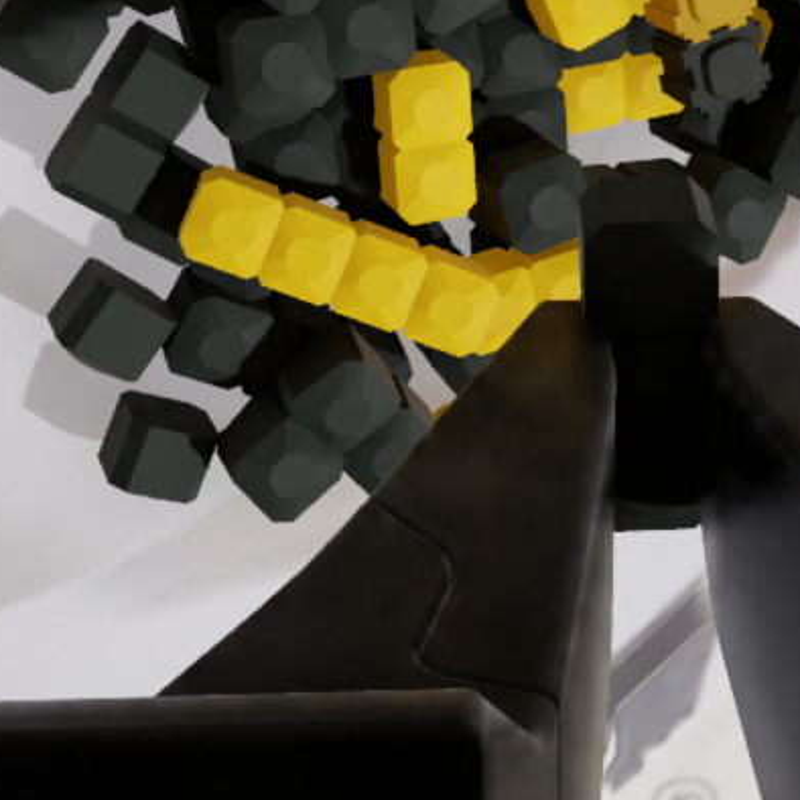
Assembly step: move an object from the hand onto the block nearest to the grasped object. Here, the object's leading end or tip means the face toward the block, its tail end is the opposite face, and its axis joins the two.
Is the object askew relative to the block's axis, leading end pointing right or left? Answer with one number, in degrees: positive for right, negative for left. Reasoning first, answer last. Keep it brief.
Leading end at (642, 330)
10 mm back along its center line: (657, 413)
If it were straight, that would be at (715, 388)
The difference has a component of 52.5 px left
At about 14.43 px/mm, that's 52.5 / 14.43 = 3.6 mm
Its tail end leans asin(3.6 / 10) = 21° that way, so its leading end points right
Answer: +21
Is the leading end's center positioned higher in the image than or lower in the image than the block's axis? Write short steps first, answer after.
Leading end at (642, 330), block at (437, 146)
Gap along the axis ≈ 39.6 mm
Pushed straight on, it lands at (442, 170)
Its miss has a component of 24.1 px down in the image
Scale that way ≈ 10.78 px/mm
Offset = 24.1 / 10.78 = 2.2 mm
Answer: lower
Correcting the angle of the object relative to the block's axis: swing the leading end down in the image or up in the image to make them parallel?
down
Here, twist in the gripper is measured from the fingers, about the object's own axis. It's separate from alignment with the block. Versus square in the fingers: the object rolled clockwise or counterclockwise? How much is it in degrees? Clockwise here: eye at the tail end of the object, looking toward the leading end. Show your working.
Across its leading end, its midline runs from (580, 333) to (705, 328)
Square in the fingers, that would run from (580, 331) to (705, 329)
So it's rolled about 1° counterclockwise
Answer: 1° counterclockwise
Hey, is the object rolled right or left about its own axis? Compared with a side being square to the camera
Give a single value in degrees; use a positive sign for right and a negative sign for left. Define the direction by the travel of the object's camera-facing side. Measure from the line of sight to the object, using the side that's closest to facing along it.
+8
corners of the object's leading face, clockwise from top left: (577, 179), (707, 174), (703, 470), (583, 475)
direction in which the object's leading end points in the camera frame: [-0.03, -0.38, 0.92]
